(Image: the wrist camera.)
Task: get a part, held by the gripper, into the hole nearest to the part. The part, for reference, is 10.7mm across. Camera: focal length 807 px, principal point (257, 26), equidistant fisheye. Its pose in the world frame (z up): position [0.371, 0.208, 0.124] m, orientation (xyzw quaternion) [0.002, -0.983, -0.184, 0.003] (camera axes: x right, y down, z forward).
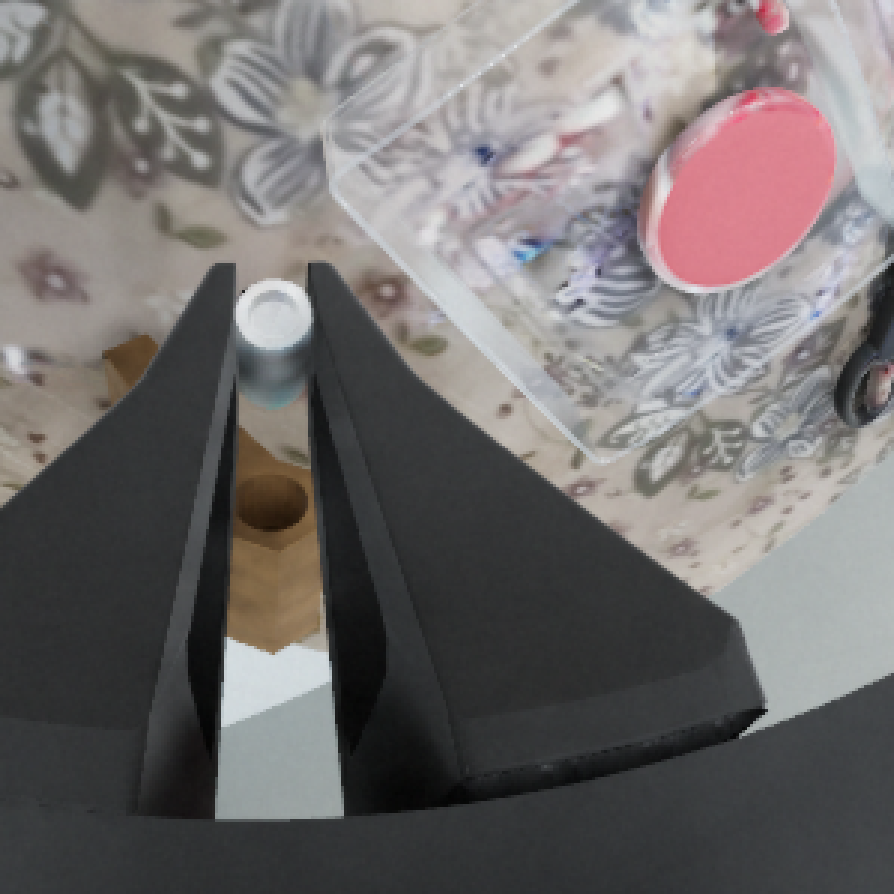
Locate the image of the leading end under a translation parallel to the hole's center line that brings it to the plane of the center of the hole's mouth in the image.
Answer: (269, 470)
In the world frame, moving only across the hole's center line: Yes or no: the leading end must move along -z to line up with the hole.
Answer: No
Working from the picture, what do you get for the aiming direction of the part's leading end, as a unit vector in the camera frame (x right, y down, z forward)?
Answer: [0.01, 0.66, 0.75]
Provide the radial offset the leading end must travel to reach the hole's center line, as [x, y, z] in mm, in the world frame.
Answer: [-0.2, 0.0, 6.9]
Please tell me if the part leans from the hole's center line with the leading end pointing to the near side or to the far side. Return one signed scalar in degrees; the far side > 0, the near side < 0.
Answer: 28
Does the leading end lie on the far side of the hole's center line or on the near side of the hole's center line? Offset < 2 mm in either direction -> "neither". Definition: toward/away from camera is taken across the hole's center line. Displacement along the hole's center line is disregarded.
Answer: Far side
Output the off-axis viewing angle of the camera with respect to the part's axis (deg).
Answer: 16 degrees
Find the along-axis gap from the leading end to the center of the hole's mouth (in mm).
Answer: 24 mm
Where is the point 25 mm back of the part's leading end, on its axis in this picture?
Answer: (273, 323)
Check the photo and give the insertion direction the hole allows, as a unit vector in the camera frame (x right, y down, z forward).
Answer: [0.00, 0.93, 0.36]
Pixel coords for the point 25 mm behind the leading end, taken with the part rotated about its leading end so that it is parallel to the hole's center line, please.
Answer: (274, 250)
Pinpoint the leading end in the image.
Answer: (271, 377)
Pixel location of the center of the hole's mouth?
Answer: (270, 502)
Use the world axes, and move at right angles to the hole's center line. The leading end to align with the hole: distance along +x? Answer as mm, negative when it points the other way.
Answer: 0
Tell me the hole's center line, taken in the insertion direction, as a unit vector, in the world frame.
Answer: [0.00, 1.00, 0.00]
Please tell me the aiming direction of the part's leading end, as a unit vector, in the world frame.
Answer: [-0.01, 0.89, -0.46]
